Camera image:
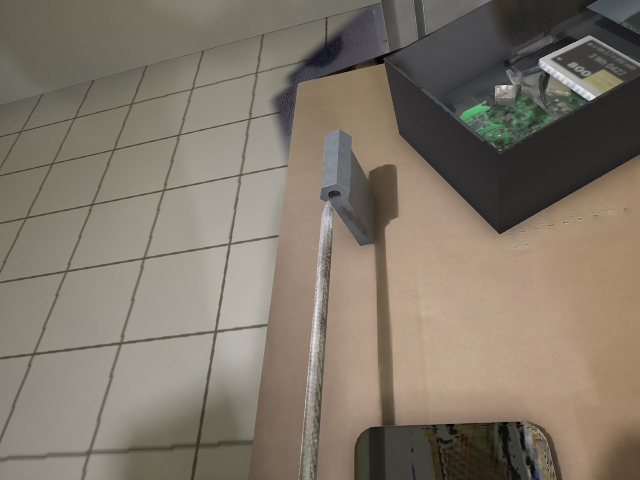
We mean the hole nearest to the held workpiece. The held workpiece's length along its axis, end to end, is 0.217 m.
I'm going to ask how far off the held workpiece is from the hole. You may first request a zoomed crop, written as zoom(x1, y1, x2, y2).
zoom(280, 160, 380, 260)
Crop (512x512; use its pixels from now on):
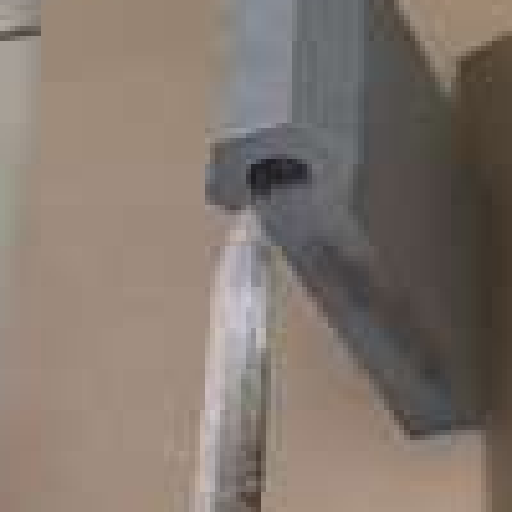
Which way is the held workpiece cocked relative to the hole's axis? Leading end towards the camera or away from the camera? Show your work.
If it were straight, the held workpiece would be seen about 49° from end-on
It's seen about 46° from end-on
Its back end leans 49 - 46 = 3° towards the camera, so its leading end points away from the camera
=> Away
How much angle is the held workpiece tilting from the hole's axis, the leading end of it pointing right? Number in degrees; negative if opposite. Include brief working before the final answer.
Leading end at x=250, y=215
20 mm back along its center line: x=237, y=384
If it were straight, that would be at x=238, y=392
The difference has a component of 1.0 px left
At about 11.77 px/mm, that's 1.0 / 11.77 = 0.1 mm
Its back end leans asin(0.1 / 20) = 0° that way
=> 0
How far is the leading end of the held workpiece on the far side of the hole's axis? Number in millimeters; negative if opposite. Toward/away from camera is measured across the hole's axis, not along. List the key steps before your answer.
Leading end at x=250, y=215, hole at x=280, y=178
Gap along the axis ≈ 4.4 mm
Pushed straight in, it lands at x=252, y=178
Its miss has a component of 1.4 px away from the camera
Scale that way ≈ 7.4 px/mm
Offset = 1.4 / 7.4 = 0.2 mm
=> +0.2
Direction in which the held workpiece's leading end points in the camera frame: [0.06, -0.77, 0.64]
